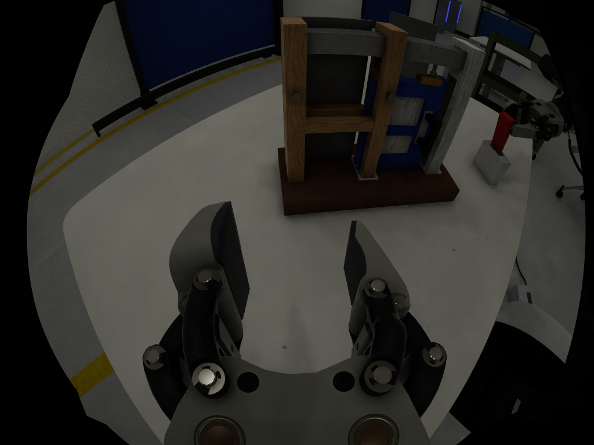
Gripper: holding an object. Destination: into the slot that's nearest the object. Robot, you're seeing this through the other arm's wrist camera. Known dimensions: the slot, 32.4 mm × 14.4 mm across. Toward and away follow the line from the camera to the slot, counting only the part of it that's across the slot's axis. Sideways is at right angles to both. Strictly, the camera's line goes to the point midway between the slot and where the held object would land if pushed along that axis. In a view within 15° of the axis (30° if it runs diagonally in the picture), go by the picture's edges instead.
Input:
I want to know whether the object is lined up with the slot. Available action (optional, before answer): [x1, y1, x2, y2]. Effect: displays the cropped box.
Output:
[460, 70, 560, 170]
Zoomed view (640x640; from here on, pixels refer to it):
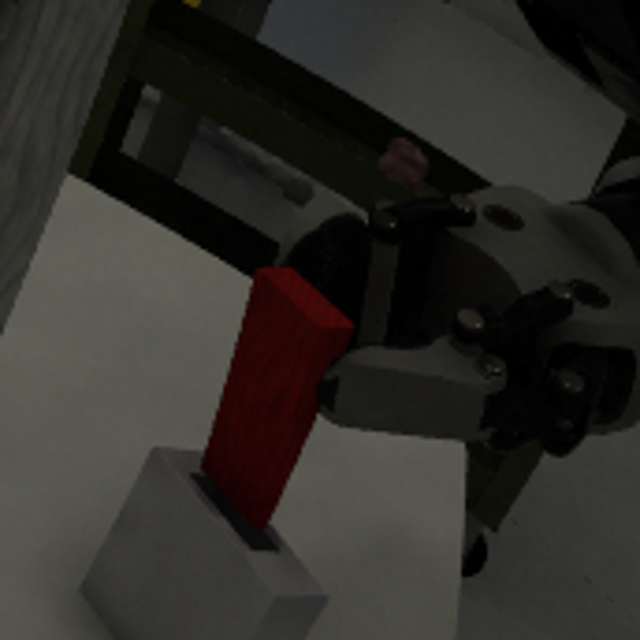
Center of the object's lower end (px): [232, 499]
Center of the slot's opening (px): [235, 512]
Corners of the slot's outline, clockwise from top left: [187, 473], [219, 476], [282, 553], [251, 551]
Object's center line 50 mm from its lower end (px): [286, 352]
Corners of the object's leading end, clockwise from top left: [197, 468], [210, 466], [267, 530], [254, 532]
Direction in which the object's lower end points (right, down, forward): [0.17, 0.58, 0.79]
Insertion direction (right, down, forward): [0.00, 0.59, 0.81]
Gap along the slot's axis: 0.9 mm
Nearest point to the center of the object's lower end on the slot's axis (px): [236, 510]
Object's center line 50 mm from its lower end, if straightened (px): [308, 355]
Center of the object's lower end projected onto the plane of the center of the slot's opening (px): [230, 501]
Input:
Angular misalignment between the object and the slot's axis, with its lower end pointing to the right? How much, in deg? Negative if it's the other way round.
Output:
+7
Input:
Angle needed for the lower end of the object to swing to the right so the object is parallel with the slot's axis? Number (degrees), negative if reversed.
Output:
-7
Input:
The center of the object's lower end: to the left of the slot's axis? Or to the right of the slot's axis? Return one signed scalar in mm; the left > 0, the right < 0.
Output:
+2.6
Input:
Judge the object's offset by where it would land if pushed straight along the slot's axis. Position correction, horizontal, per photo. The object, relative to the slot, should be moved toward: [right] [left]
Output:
Right
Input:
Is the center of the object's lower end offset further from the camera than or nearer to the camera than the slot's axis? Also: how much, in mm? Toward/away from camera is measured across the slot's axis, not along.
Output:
Hard to tell from this view: probably between 4.0 mm nearer and 8.0 mm further. A closer look or another angle would help.
